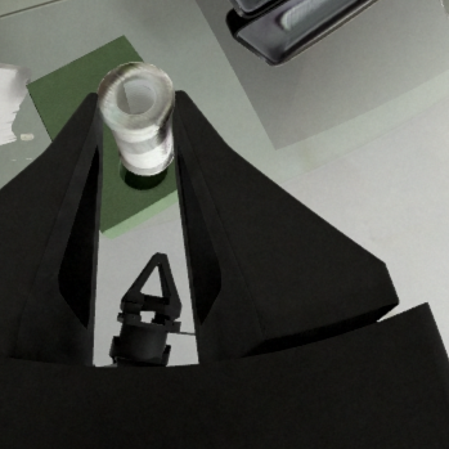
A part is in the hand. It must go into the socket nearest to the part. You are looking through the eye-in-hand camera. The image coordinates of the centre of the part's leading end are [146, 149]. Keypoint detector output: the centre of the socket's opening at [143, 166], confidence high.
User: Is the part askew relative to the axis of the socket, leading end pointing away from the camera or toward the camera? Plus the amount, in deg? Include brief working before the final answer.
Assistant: If it were straight, the part would be seen about 21° from end-on
It's seen about 17° from end-on
Its rear end leans 21 - 17 = 4° toward the camera, so its leading end points away from the camera
=> Away, 4°
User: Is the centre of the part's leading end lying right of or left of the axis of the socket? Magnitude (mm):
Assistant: Right, 3.5 mm
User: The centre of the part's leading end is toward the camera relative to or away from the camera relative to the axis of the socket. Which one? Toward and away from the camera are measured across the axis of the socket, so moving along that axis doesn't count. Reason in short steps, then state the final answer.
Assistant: Leading end at [146, 149], socket at [143, 166]
Gap along the axis ≈ 36.8 mm
Pushed straight in, it lands at [153, 175]
Its miss has a component of 11.2 px toward the camera
Scale that way ≈ 1.98 px/mm
Offset = 11.2 / 1.98 = 5.7 mm
=> Toward
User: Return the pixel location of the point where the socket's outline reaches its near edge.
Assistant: [150, 189]
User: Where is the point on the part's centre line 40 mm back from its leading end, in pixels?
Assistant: [136, 109]
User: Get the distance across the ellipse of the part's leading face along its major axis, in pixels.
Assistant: 57 px
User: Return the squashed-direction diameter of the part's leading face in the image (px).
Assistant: 53 px
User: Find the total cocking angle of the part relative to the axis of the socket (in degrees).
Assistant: 4°
